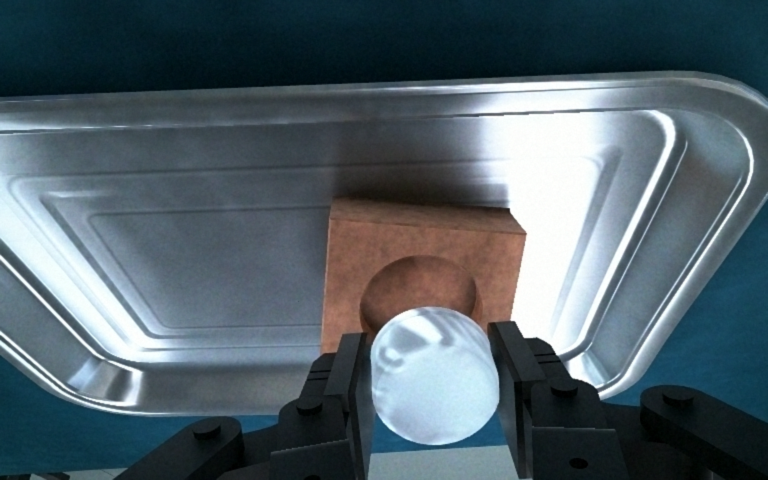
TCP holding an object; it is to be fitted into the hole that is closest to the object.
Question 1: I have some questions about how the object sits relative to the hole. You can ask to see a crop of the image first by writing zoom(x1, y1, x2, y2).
zoom(290, 150, 570, 430)
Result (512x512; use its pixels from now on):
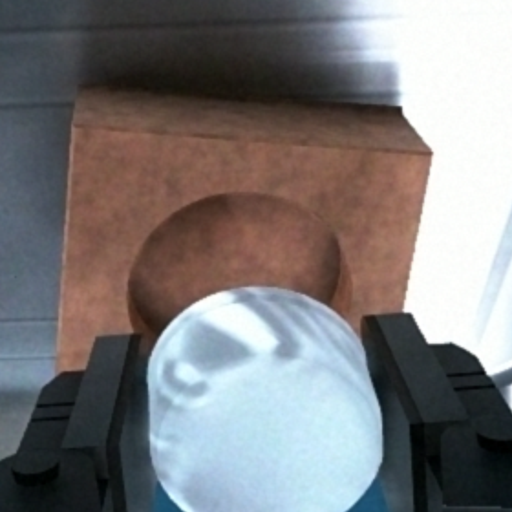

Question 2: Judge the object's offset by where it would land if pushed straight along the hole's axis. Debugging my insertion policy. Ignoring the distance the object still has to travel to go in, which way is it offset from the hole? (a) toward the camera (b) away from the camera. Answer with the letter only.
b

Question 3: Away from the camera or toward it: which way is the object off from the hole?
away
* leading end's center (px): [257, 380]
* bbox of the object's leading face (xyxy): [147, 283, 368, 469]
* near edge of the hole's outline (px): [218, 193]
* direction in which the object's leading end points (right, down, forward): [0.02, -0.38, 0.92]
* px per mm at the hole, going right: 6.2
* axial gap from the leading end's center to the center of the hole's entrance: 19.9 mm
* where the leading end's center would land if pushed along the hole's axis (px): [243, 315]
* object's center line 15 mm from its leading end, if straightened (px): [270, 440]
